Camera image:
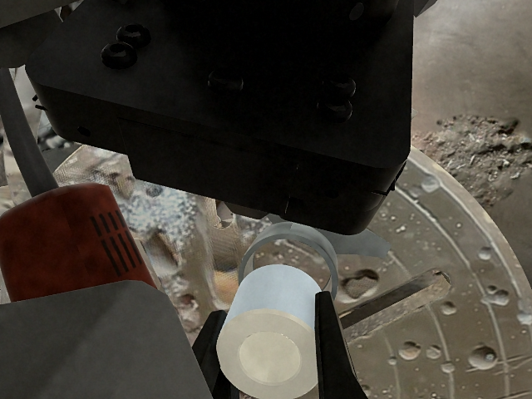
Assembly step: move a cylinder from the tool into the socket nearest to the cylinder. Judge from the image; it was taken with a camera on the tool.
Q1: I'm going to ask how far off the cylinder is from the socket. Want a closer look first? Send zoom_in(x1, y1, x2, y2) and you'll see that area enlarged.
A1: zoom_in(180, 189, 390, 399)
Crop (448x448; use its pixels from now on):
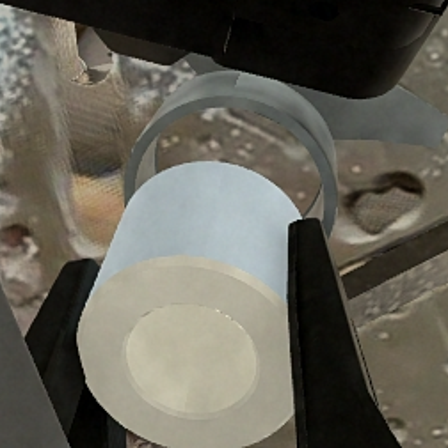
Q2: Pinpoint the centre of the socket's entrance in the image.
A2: [227, 199]
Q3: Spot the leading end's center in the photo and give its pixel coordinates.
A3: [213, 243]
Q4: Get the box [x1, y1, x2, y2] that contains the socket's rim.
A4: [134, 107, 324, 287]
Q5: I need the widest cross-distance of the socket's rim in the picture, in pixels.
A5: 191 px
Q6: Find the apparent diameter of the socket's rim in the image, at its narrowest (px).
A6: 177 px
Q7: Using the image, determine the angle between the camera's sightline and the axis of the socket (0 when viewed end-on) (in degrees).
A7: 22°
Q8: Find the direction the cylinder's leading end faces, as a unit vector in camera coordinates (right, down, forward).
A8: [0.14, -0.30, 0.94]
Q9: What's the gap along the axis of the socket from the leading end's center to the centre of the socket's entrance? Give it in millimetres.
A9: 4 mm
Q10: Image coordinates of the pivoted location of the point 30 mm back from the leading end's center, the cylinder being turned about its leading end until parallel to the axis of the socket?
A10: [188, 329]
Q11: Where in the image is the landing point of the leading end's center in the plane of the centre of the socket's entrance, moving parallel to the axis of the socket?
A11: [216, 235]
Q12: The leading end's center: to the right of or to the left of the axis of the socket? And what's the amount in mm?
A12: 0 mm
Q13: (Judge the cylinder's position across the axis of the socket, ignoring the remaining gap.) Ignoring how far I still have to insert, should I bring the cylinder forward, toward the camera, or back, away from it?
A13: I should bring it forward.
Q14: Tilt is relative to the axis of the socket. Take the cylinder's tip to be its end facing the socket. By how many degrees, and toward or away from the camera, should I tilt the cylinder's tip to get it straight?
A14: 7 degrees, away from the camera.
